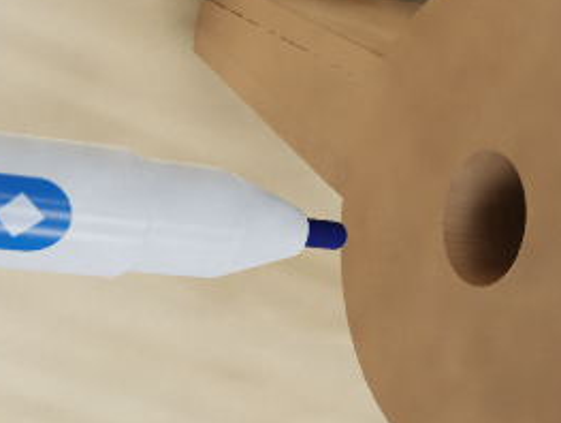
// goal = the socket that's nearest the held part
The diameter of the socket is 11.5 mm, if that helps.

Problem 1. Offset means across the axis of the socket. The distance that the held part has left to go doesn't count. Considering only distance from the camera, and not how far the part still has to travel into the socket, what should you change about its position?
Move it closer to the camera
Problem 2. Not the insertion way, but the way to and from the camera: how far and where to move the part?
3.3 mm closer to the camera
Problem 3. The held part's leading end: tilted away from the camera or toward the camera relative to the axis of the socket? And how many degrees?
away, 4°
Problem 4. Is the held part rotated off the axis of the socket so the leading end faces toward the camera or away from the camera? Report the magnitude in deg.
away, 4°
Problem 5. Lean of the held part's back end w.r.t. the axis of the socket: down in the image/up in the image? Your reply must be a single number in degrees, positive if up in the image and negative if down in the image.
1
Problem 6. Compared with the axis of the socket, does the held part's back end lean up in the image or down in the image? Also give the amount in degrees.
up, 1°
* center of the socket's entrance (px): [483, 218]
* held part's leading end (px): [343, 236]
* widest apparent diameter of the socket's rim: 138 px
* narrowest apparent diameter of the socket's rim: 83 px
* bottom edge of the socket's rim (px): [477, 287]
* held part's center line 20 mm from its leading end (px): [139, 214]
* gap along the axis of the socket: 11.7 mm
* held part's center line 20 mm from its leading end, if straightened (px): [130, 217]
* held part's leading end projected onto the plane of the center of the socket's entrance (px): [457, 246]
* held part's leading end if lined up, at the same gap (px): [368, 207]
